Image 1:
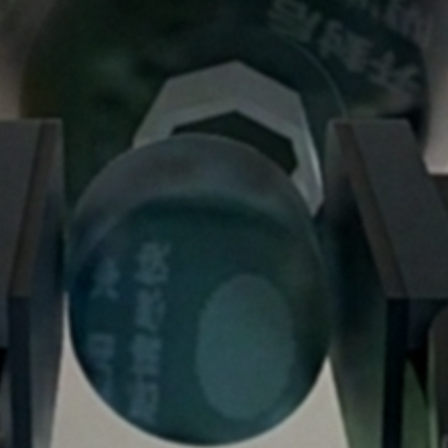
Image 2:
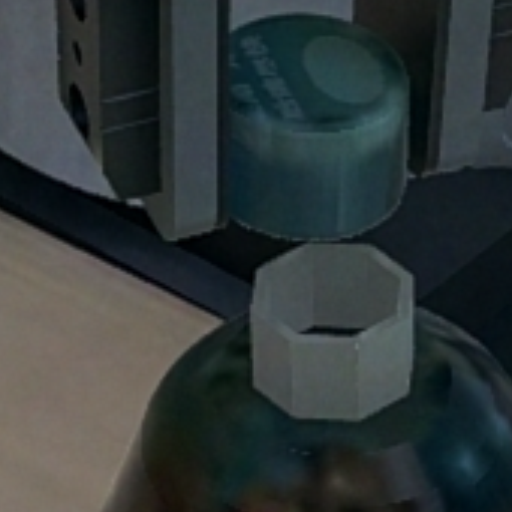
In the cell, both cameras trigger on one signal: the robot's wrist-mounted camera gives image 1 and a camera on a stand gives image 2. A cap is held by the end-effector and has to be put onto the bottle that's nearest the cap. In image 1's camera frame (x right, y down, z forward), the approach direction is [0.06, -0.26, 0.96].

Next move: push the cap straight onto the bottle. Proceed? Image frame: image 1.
No. Swing the cap's back end 3° left, pivoting on its leading end. Move the cap 3 mm right. Then slide it straight on.

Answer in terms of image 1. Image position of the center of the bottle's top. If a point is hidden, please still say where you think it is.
[225, 187]

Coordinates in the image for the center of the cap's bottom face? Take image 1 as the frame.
[193, 256]

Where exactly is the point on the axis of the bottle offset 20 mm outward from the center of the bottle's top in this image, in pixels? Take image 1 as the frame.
[226, 267]

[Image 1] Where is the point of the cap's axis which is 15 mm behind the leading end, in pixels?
[200, 328]

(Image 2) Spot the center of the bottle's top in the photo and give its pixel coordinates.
[331, 292]

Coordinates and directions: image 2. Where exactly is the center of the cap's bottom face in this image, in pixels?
[303, 180]

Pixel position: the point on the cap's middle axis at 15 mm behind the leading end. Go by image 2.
[307, 73]

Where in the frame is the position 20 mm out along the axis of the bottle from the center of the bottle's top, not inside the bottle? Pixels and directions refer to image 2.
[328, 157]

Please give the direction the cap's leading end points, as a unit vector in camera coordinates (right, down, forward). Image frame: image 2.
[-0.01, 0.74, 0.67]

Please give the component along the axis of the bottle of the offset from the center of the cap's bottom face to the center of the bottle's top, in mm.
18 mm

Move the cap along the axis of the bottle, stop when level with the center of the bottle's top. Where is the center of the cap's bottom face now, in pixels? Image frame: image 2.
[307, 299]

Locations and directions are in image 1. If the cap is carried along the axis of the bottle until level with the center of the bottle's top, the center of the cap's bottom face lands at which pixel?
[195, 187]

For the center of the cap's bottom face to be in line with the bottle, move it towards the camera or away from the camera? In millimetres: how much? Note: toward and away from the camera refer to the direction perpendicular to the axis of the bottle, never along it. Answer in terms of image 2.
Away, 1 mm
